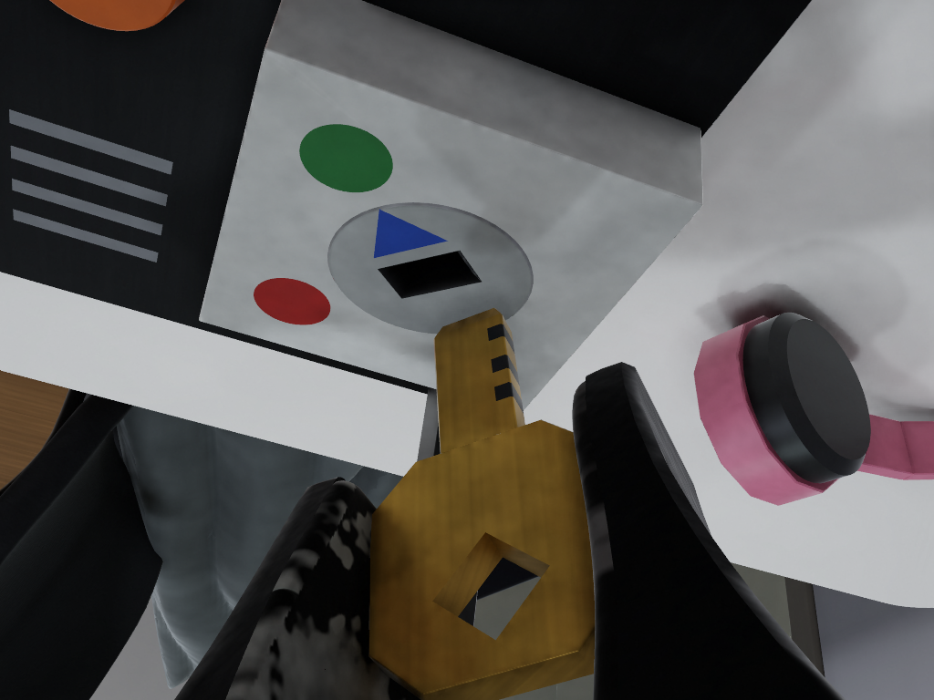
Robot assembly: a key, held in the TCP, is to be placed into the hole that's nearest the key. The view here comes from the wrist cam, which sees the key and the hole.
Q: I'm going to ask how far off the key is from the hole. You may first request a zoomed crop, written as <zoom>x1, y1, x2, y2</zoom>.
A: <zoom>260, 130, 680, 550</zoom>
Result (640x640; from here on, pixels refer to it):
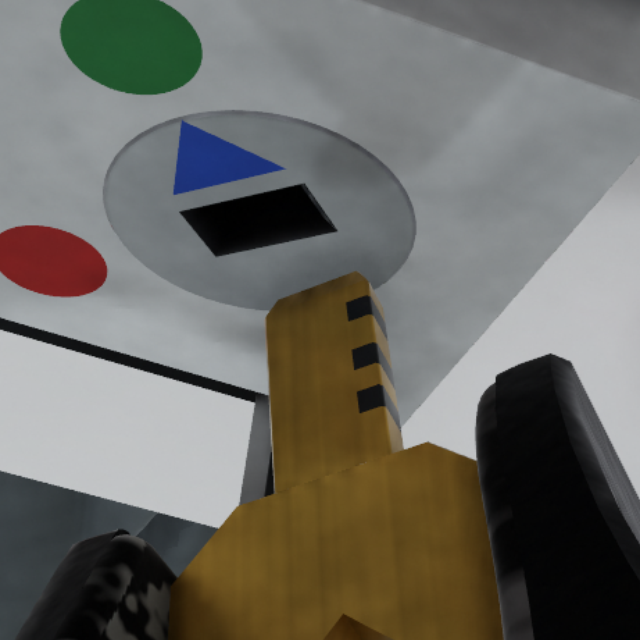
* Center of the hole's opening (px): [258, 221]
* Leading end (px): [321, 291]
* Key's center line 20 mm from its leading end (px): [338, 454]
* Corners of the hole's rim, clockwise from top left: [188, 214], [301, 188], [329, 228], [218, 251]
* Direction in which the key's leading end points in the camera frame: [-0.06, -0.67, 0.74]
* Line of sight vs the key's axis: 41 deg

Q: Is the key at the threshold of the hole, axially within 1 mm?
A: No
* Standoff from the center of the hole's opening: 9.4 mm
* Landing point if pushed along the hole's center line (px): [332, 210]
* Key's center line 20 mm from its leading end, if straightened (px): [294, 487]
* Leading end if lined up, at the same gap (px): [244, 301]

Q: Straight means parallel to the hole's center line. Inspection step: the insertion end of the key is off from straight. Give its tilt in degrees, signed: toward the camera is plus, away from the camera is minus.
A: -15°

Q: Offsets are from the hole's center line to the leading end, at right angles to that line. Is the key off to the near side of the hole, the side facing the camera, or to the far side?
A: near

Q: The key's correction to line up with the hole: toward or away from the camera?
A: Away

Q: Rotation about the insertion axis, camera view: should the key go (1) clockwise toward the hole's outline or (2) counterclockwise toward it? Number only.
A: 2

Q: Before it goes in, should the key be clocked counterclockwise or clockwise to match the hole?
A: counterclockwise
